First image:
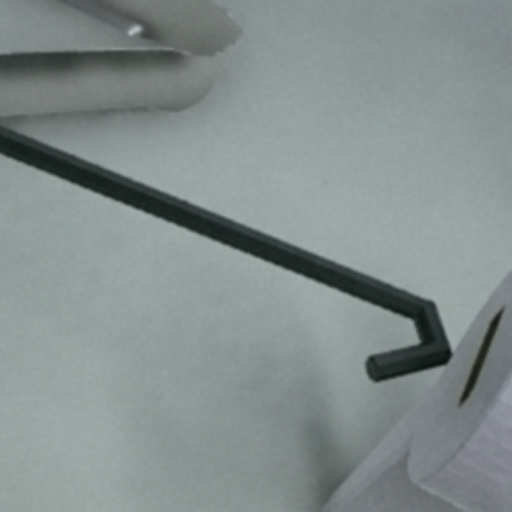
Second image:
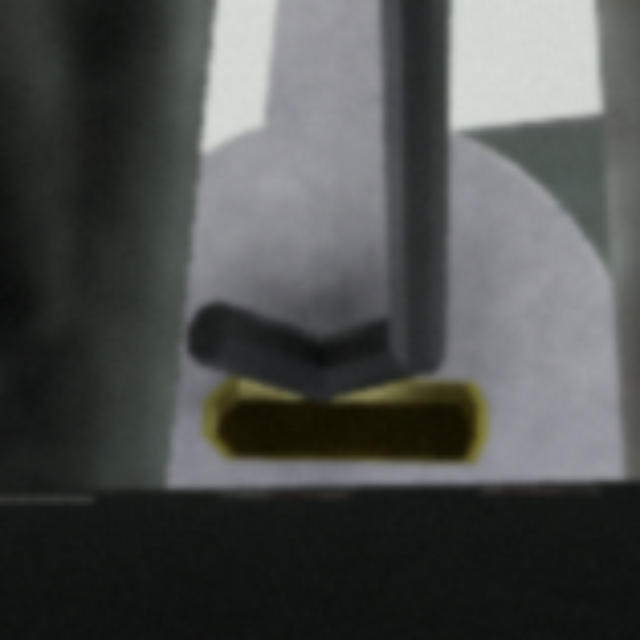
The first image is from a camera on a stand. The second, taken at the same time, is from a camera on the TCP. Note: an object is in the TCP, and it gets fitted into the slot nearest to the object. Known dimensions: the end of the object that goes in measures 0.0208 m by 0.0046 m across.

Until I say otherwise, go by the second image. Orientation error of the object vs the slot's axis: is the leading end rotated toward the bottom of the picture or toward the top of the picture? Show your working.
Leading end at (324, 379)
50 mm back along its center line: (306, 136)
If it were straight, that would be at (333, 268)
The difference has a component of 133.8 px toward the top of the picture
At about 14.98 px/mm, that's 133.8 / 14.98 = 8.9 mm
Its back end leans asin(8.9 / 50) = 10° that way, so its leading end points toward the bottom of the picture
Final answer: down
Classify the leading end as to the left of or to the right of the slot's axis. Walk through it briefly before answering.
Leading end at (324, 379), slot at (345, 420)
Gap along the axis ≈ 4.4 mm
Pushed straight in, it lands at (324, 387)
Its miss has a component of 22.2 px left
Scale that way ≈ 11.86 px/mm
Offset = 22.2 / 11.86 = 1.9 mm
Final answer: left
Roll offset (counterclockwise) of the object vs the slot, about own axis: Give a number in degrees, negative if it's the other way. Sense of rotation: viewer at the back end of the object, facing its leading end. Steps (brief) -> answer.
Across its leading end, its midline runs from (295, 380) to (354, 377)
Matched to the slot, that would run from (295, 379) to (354, 379)
So it's rolled about 3° counterclockwise
Final answer: 3
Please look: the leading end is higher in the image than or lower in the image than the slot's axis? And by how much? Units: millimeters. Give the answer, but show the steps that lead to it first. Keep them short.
Leading end at (324, 379), slot at (345, 420)
Gap along the axis ≈ 4.4 mm
Pushed straight in, it lands at (324, 387)
Its miss has a component of 32.5 px toward the top of the picture
Scale that way ≈ 12.77 px/mm
Offset = 32.5 / 12.77 = 2.5 mm
Final answer: higher, 2.5 mm
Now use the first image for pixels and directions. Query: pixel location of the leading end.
(451, 357)
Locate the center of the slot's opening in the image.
(481, 355)
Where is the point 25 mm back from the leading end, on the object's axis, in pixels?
(319, 304)
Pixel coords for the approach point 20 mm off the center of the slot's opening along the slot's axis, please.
(386, 299)
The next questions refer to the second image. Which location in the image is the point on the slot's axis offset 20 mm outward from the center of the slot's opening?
(350, 384)
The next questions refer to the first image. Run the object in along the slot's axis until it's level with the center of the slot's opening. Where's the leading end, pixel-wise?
(472, 369)
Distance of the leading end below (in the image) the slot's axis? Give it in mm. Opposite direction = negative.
3.1
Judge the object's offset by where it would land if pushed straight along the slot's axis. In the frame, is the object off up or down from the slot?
down
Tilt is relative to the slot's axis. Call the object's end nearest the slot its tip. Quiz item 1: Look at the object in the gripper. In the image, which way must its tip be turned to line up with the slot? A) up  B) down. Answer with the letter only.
B
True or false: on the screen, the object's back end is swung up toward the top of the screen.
False
